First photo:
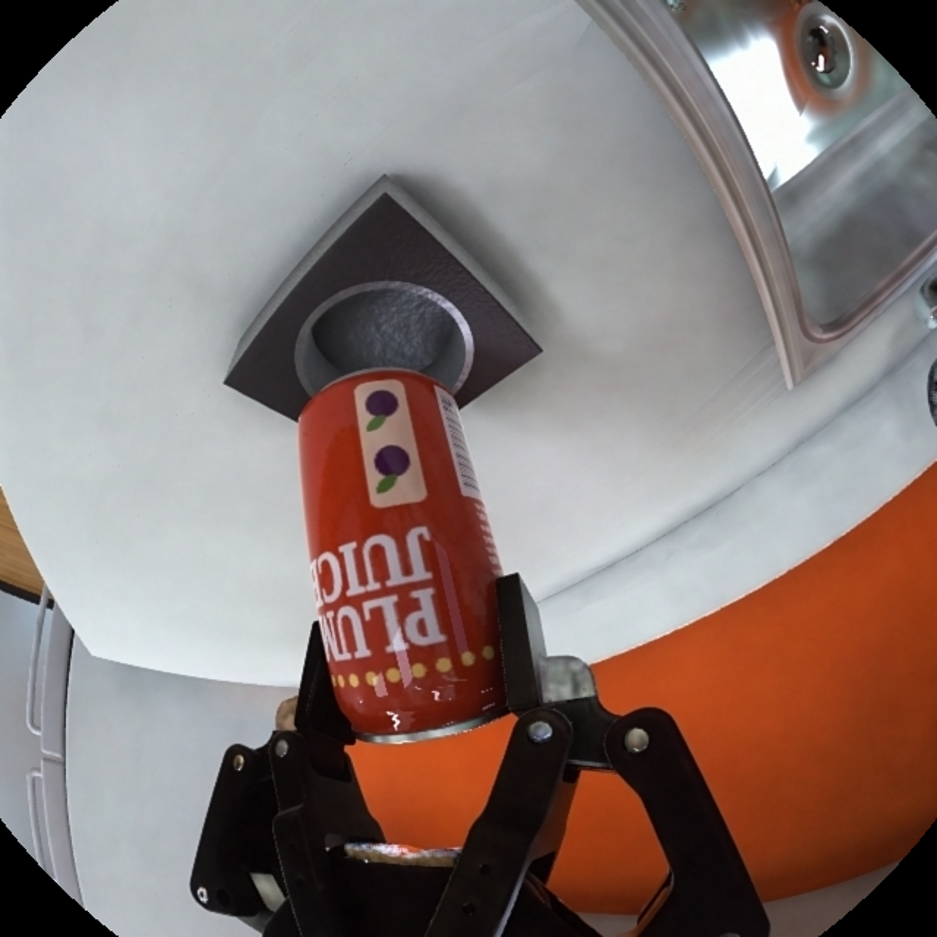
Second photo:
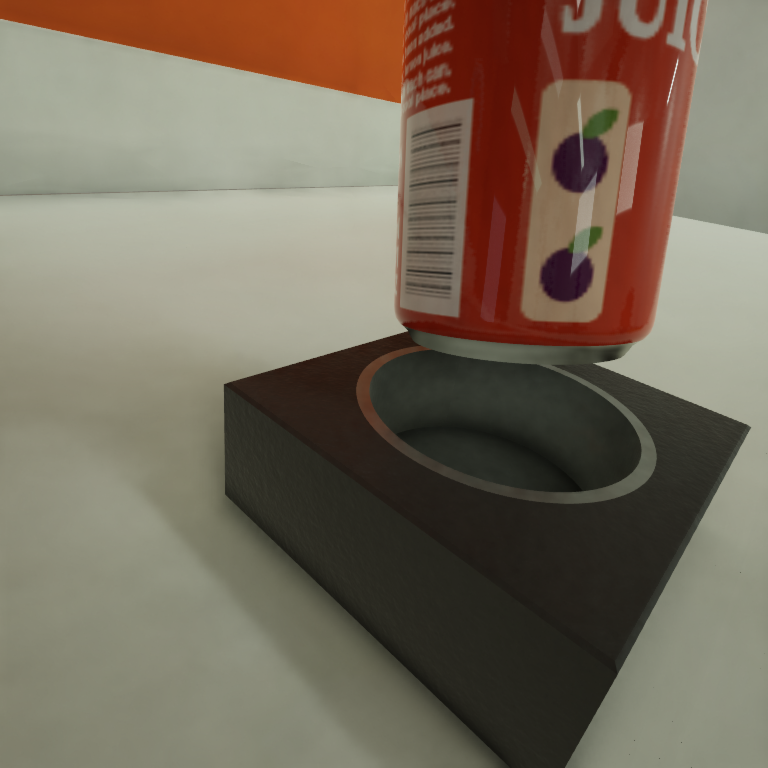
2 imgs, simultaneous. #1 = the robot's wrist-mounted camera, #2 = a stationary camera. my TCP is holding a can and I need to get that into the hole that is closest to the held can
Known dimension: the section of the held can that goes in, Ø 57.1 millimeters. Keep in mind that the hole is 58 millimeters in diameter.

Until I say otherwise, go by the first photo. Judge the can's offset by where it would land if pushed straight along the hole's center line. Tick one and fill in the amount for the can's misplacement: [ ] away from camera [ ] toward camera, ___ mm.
Away from camera, 14.0 mm

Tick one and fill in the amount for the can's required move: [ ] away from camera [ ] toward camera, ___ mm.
Toward camera, 14.0 mm

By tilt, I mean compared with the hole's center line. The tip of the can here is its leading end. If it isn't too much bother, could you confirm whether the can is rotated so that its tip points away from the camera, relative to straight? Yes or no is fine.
No

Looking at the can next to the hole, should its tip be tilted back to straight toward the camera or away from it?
Its tip should be tilted back away from the camera.

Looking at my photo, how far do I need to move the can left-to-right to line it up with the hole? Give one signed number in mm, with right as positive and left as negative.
+3.9 mm

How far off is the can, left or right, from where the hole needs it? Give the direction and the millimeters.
3.9 mm left

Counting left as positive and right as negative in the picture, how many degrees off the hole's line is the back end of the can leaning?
-6°

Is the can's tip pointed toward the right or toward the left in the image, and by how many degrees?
Toward the left, 6°
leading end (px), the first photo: [375, 408]
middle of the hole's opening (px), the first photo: [384, 362]
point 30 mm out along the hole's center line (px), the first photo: [388, 422]
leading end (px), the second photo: [513, 343]
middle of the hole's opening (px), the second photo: [500, 404]
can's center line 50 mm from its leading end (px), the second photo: [536, 109]
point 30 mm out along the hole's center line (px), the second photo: [538, 269]
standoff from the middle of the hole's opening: 0.0091 m
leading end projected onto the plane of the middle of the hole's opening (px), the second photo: [504, 377]
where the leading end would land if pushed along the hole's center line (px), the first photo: [374, 392]

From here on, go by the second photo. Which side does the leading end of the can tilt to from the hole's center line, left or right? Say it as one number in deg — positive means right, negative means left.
10

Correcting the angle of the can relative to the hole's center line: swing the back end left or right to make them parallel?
right

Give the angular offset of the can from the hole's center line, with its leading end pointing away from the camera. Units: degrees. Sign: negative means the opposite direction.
-11

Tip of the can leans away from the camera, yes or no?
No
